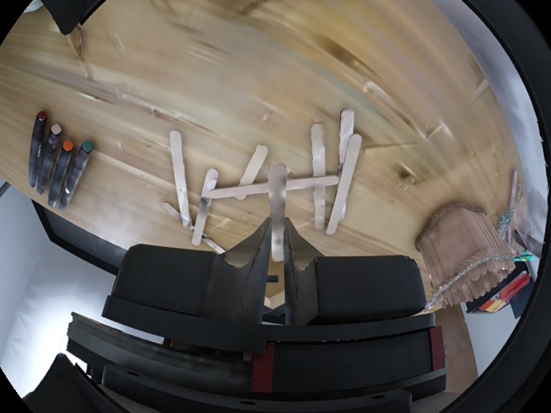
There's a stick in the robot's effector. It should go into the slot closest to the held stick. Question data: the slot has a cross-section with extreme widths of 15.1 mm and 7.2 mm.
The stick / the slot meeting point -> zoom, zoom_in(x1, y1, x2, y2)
zoom_in(220, 190, 320, 290)
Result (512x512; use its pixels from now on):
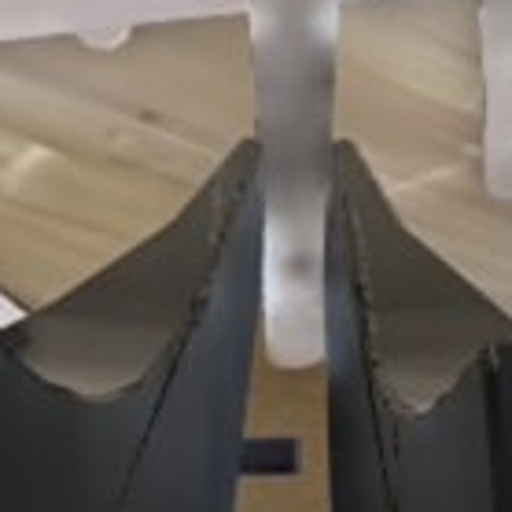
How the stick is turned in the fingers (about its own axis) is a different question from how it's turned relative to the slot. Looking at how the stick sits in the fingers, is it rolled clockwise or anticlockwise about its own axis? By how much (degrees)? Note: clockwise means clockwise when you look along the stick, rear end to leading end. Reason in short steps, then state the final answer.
Across its leading end, its midline runs from (275, 365) to (314, 362)
Square in the fingers, that would run from (275, 363) to (314, 365)
So it's rolled about 8° anticlockwise
Final answer: 8 deg anticlockwise
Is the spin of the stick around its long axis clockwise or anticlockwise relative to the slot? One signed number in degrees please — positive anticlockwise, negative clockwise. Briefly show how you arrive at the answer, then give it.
Across its leading end, its midline runs from (275, 365) to (314, 362)
Matched to the slot, that would run from (275, 364) to (314, 364)
So it's rolled about 6° anticlockwise
Final answer: 6
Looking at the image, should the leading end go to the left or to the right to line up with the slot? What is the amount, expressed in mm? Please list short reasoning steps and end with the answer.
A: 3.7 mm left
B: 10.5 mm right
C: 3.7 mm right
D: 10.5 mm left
Leading end at (295, 364), slot at (254, 456)
Gap along the axis ≈ 17.5 mm
Pushed straight in, it lands at (302, 411)
Its miss has a component of 55.5 px to the right
Scale that way ≈ 5.28 px/mm
Offset = 55.5 / 5.28 = 10.5 mm
Final answer: D
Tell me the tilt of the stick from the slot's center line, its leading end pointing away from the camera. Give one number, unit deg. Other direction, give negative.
8
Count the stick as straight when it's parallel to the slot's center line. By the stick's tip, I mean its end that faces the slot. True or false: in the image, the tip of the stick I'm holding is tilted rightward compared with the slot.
False
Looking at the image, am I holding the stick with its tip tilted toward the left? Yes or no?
Yes
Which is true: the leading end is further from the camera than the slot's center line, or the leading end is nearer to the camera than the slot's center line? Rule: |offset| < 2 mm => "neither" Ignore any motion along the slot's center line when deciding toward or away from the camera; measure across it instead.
Further
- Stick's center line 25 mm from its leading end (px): (294, 298)
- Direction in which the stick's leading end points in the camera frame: [0.01, 0.63, 0.78]
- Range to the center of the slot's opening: 21.5 cm
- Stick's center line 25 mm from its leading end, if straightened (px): (282, 283)
